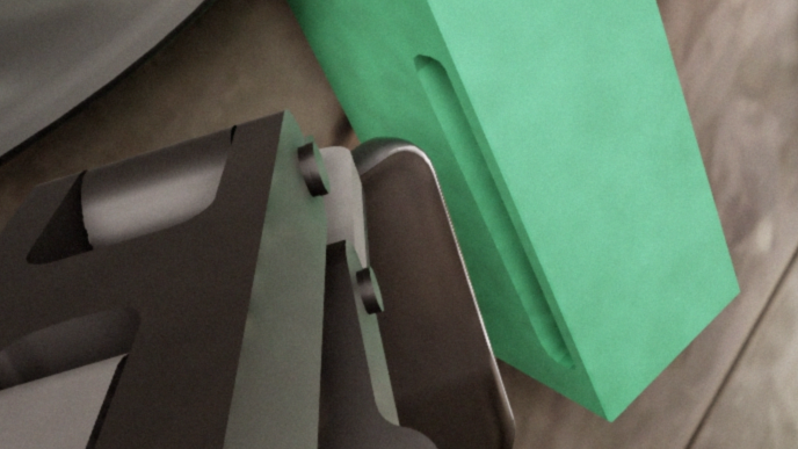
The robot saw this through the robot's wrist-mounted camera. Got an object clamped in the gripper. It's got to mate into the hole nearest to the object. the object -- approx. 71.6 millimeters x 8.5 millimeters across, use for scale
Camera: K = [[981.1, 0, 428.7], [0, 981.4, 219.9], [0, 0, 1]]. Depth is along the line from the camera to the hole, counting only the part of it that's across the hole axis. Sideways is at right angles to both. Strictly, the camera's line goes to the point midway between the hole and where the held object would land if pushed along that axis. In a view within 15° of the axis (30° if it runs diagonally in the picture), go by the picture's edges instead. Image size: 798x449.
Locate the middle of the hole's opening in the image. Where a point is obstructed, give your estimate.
(500, 227)
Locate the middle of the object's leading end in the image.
(466, 295)
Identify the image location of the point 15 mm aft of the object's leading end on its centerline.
(409, 345)
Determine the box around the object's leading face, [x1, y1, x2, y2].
[405, 140, 519, 426]
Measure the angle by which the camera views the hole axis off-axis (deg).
66.9°
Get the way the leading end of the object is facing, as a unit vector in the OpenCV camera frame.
[0.66, -0.52, 0.54]
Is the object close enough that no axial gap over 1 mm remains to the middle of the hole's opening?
no
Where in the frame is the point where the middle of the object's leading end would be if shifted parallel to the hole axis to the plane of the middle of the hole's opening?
(512, 254)
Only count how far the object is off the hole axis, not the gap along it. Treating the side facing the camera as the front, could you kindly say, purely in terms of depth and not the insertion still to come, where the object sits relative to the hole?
Behind it
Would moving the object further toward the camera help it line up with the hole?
Yes
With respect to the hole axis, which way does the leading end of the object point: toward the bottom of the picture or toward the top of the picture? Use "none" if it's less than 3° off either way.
none
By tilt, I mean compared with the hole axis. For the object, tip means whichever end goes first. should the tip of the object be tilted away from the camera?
no
